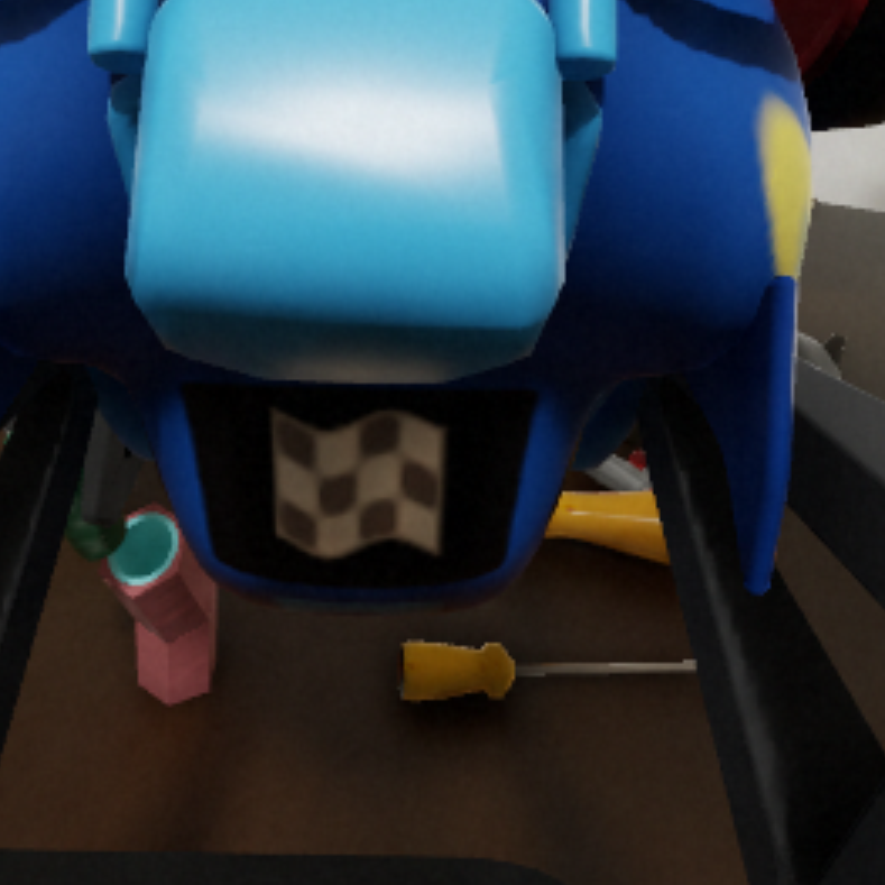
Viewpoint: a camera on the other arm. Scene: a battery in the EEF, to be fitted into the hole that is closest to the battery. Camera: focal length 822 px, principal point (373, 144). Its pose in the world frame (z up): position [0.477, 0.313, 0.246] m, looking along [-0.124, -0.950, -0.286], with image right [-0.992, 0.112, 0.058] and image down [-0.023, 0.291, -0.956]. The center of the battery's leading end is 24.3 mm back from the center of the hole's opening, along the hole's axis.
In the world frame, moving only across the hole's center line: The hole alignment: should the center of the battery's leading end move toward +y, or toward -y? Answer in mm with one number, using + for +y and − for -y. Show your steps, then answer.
Move to the right ≈ 3.1 mm, along [-0.98, 0.15, 0.15]
Move toward the bottom of the picture ≈ -6.3 mm, along [0.08, 0.90, -0.42]
y: 3.1 × 0.15 + -6.3 × 0.9 = -5.2 mm
=> -5.2
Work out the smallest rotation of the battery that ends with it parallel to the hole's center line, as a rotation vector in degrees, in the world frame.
[0, 1, 0]
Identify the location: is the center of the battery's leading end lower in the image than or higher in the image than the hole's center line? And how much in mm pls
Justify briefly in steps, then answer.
Leading end at (101, 534), hole at (143, 547)
Gap along the axis ≈ 24.3 mm
Pushed straight in, it lands at (128, 571)
Its miss has a component of 23.4 px toward the bottom of the picture
Scale that way ≈ 3.73 px/mm
Offset = 23.4 / 3.73 = 6.3 mm
=> Lower, 6.3 mm
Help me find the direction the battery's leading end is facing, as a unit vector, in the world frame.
[-0.18, -0.40, -0.90]
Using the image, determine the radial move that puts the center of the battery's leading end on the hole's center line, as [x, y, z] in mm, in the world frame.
[-3.5, -5.2, 3.1]
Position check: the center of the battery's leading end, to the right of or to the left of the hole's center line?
Left
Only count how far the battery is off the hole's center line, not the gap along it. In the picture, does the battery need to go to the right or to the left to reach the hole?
It needs to go to the right.
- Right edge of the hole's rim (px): (172, 546)
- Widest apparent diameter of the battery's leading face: 61 px
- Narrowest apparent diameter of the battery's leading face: 46 px
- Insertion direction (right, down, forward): [0.10, 0.74, 0.66]
